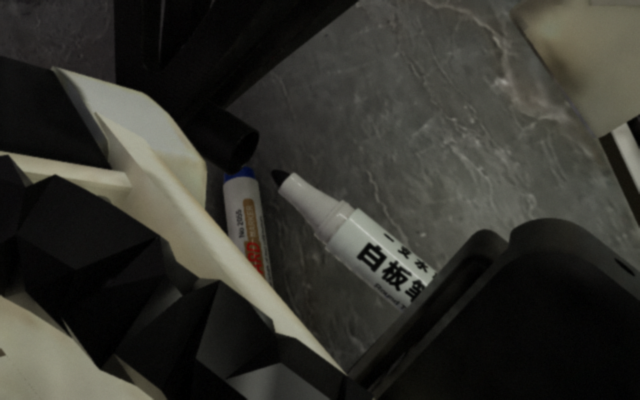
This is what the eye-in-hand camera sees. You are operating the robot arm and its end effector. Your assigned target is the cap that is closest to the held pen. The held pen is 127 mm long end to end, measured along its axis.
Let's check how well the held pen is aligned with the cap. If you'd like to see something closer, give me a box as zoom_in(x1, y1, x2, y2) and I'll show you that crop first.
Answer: zoom_in(200, 80, 370, 250)
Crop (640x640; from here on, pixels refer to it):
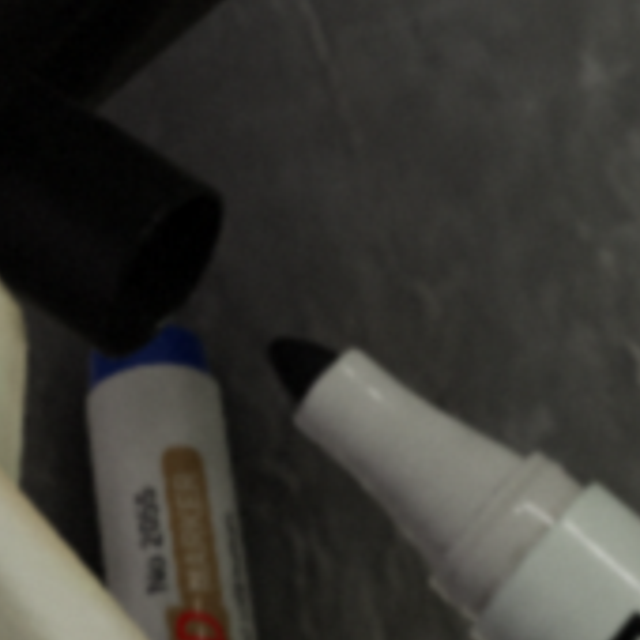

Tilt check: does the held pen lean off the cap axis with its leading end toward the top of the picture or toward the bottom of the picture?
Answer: Up

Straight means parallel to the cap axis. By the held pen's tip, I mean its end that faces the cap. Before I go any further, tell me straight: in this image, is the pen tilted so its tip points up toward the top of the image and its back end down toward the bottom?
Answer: Yes

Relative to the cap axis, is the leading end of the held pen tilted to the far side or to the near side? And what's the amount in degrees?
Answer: Near side, 7°

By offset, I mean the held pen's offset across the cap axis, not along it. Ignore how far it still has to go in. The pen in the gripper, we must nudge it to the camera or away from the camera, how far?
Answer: To the camera, 3 mm.

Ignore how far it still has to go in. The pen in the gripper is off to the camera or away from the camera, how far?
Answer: Away from the camera, 3 mm.

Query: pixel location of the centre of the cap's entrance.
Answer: (163, 274)

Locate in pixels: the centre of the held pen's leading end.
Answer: (271, 341)

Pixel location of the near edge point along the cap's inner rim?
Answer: (135, 256)

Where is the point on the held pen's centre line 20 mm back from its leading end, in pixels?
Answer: (490, 522)

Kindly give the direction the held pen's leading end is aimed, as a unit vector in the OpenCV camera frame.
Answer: [-0.77, -0.63, 0.11]

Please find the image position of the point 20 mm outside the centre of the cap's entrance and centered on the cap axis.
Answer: (396, 426)

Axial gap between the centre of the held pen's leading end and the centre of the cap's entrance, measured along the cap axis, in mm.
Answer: 8 mm

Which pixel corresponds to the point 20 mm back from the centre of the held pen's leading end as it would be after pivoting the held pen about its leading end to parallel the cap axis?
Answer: (506, 494)

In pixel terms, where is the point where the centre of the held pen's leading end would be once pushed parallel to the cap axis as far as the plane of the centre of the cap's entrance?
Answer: (178, 280)
